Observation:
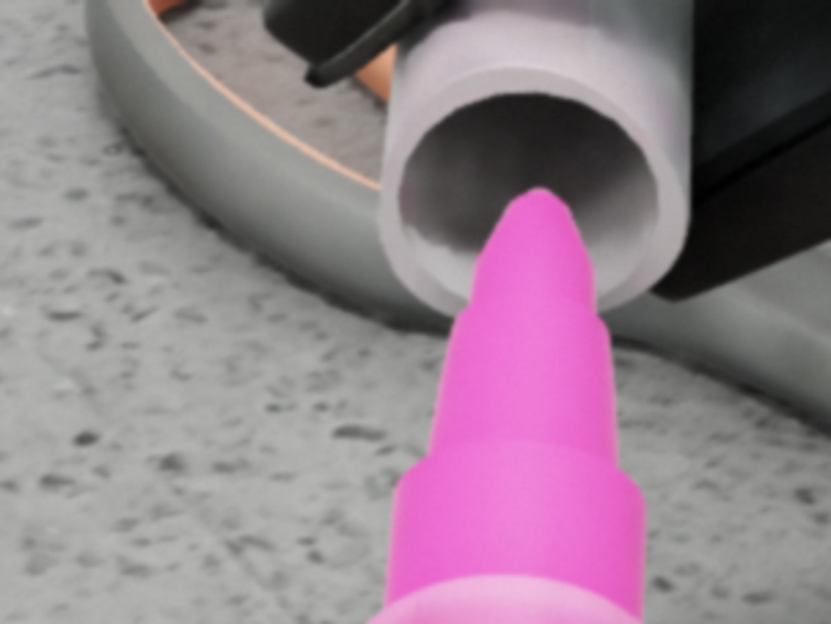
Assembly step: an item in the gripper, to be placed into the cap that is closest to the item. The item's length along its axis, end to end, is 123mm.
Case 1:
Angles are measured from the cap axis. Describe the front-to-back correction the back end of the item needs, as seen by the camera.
Leaning toward the camera
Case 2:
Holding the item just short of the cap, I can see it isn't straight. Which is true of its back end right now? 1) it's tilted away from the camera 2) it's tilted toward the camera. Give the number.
1
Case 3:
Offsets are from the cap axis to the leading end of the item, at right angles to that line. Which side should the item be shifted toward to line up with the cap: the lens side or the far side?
the far side
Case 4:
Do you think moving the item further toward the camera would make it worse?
Yes
